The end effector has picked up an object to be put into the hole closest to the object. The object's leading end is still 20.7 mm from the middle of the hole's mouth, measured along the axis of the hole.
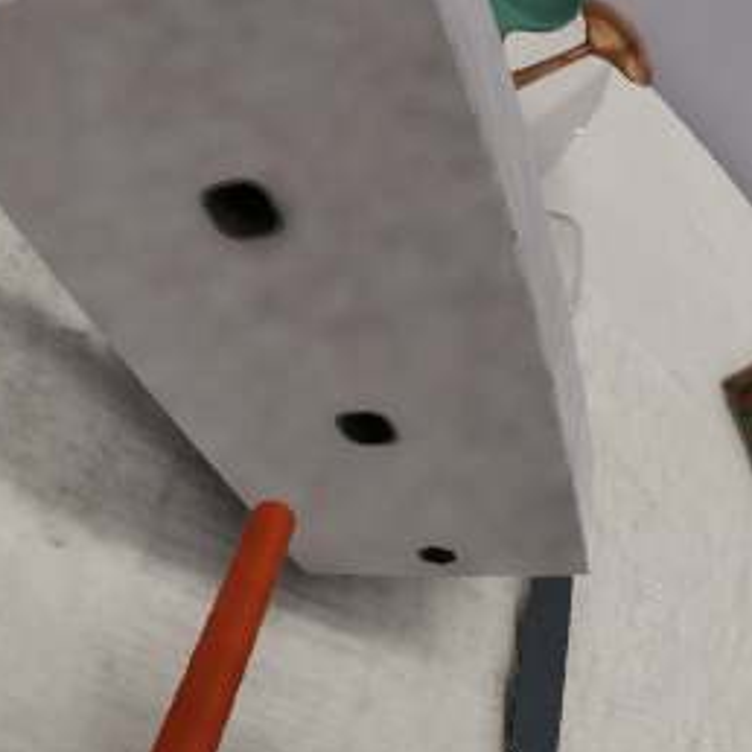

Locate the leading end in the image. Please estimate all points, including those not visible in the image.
[278, 508]
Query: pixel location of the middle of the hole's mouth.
[366, 429]
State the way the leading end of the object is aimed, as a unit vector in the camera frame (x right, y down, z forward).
[0.30, -0.73, 0.62]
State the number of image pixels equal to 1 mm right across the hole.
6.9
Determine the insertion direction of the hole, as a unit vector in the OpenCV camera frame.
[0.23, -0.79, 0.57]
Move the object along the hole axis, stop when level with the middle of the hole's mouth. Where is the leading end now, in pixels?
[315, 375]
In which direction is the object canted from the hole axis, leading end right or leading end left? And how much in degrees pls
right, 4.4 deg
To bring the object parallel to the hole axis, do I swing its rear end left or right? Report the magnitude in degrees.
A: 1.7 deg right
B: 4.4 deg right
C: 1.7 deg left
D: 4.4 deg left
B
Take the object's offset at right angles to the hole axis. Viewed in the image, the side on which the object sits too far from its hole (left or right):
Left
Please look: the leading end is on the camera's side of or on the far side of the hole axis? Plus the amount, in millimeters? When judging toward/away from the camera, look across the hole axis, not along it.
camera's side, 10 mm
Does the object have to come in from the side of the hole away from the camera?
No
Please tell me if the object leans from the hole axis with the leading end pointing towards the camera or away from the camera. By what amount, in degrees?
away, 3.8 deg
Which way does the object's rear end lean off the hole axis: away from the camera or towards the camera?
towards
